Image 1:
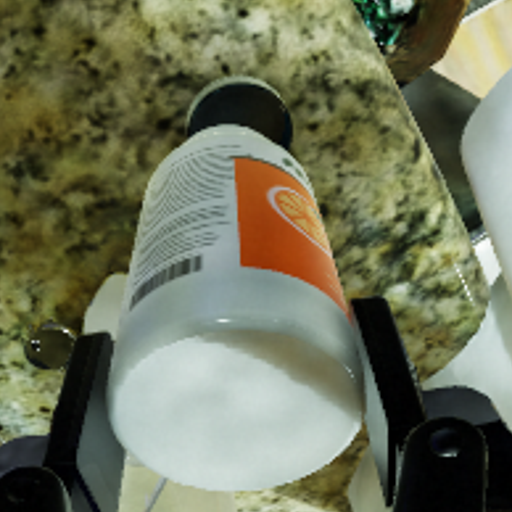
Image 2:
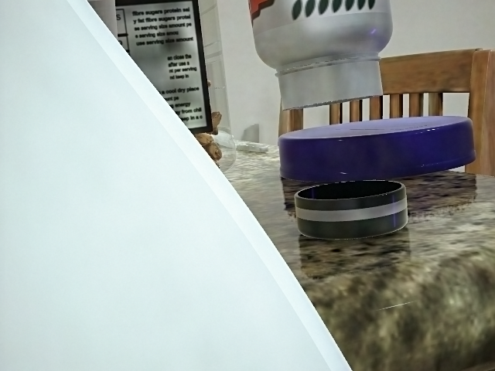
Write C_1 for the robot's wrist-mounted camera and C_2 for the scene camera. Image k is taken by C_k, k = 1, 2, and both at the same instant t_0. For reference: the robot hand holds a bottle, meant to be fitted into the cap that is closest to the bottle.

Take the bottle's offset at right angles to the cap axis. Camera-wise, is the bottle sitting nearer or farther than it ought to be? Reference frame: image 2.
farther

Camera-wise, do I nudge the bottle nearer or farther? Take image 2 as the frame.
nearer

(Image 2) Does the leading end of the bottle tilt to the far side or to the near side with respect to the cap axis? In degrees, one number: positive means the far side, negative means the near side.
-4

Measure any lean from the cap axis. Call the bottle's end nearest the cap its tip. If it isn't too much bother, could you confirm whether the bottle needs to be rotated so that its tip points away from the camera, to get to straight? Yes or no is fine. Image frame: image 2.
Yes

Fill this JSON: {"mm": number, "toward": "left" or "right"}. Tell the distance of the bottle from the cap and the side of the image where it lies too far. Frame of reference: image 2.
{"mm": 3.2, "toward": "left"}

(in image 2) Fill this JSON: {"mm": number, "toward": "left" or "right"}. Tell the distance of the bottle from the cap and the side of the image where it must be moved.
{"mm": 3.2, "toward": "right"}

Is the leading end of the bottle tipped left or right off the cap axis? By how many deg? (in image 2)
Right, 3 degrees

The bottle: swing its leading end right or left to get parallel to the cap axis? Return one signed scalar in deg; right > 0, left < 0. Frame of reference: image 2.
-3
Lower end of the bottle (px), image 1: (227, 177)
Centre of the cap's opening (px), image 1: (240, 134)
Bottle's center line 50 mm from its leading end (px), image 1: (231, 263)
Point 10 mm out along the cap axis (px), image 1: (243, 143)
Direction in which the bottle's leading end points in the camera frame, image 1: [-0.01, -0.51, 0.86]
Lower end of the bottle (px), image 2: (332, 102)
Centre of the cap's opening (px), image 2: (349, 189)
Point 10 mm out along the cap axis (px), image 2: (346, 162)
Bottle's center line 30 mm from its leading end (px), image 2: (321, 20)
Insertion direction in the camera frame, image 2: [0.11, 0.98, 0.14]
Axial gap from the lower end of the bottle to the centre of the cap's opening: 31.3 mm
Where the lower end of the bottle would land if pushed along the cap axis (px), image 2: (340, 186)
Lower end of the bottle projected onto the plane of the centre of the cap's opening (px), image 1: (220, 145)

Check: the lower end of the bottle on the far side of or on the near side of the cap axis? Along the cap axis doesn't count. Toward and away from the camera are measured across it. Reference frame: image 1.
Far side

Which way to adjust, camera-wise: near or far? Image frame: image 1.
Near.
